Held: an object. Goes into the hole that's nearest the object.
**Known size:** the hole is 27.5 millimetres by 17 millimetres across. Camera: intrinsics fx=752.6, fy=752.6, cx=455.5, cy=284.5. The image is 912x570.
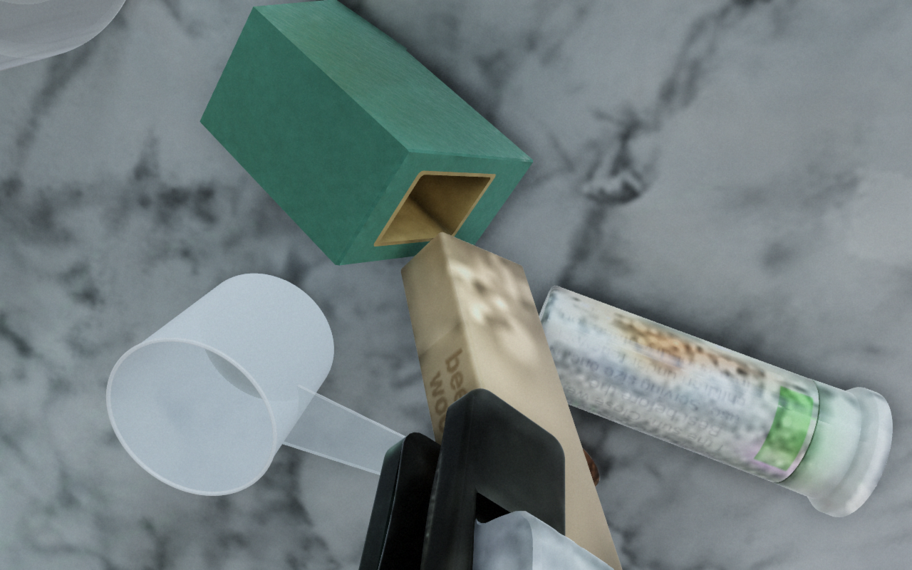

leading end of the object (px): (462, 266)
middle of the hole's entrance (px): (438, 208)
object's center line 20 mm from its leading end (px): (482, 341)
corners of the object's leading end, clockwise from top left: (398, 269), (440, 229), (523, 264), (481, 299)
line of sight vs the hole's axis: 66°
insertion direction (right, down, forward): [-0.67, -0.66, 0.33]
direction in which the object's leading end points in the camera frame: [-0.20, -0.78, 0.59]
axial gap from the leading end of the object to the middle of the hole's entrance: 9 mm
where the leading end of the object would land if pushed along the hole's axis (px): (436, 241)
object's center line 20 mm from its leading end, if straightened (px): (525, 328)

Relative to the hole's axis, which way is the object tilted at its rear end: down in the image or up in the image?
down

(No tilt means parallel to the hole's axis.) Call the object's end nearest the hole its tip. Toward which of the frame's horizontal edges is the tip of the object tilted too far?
Toward the top edge

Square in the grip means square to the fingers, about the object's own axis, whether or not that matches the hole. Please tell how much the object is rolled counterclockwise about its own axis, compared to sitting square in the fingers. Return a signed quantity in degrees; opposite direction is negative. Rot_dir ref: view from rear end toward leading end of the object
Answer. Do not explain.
0

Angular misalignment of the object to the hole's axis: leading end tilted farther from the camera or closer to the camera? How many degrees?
22° farther

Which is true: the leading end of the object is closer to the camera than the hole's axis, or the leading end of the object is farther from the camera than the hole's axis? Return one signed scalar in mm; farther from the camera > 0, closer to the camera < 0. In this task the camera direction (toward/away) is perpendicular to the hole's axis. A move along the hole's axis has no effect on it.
12
